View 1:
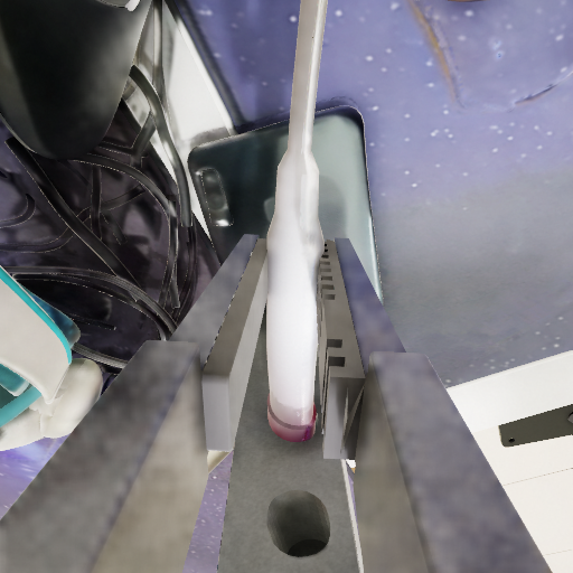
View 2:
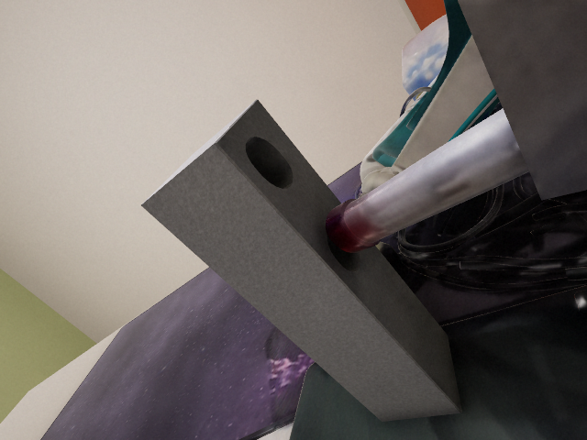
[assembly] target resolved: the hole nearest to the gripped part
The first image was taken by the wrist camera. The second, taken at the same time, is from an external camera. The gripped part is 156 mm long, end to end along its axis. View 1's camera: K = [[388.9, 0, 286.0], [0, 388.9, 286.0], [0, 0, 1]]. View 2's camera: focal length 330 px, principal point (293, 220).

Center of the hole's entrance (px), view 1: (293, 417)
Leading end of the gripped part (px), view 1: (291, 420)
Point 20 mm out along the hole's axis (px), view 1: (280, 369)
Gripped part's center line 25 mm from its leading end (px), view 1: (293, 363)
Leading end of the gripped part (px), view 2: (346, 230)
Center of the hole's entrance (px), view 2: (344, 248)
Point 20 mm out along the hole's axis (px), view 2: (405, 220)
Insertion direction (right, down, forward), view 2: [-0.76, 0.42, 0.50]
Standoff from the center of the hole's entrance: 4.3 mm
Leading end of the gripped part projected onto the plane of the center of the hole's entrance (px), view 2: (334, 236)
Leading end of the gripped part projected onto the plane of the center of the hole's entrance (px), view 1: (294, 430)
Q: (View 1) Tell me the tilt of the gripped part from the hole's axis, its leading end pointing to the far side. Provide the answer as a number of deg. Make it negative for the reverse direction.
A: +12
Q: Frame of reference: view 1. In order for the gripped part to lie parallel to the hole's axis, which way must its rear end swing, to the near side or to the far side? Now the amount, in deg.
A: 12 deg to the far side
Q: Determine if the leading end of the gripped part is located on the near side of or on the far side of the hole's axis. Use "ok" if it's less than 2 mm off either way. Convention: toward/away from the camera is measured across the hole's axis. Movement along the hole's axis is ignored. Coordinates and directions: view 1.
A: Near side
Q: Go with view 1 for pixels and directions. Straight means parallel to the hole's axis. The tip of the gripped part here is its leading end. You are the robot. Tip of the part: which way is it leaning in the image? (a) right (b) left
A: b
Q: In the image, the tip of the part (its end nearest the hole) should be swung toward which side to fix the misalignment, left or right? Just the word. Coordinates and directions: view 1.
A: right
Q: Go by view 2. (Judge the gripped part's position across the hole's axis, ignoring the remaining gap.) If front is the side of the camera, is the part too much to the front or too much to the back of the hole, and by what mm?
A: Too much to the front, 2.9 mm.
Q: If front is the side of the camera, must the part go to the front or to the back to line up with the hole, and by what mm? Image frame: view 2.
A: To the back, 2.9 mm.
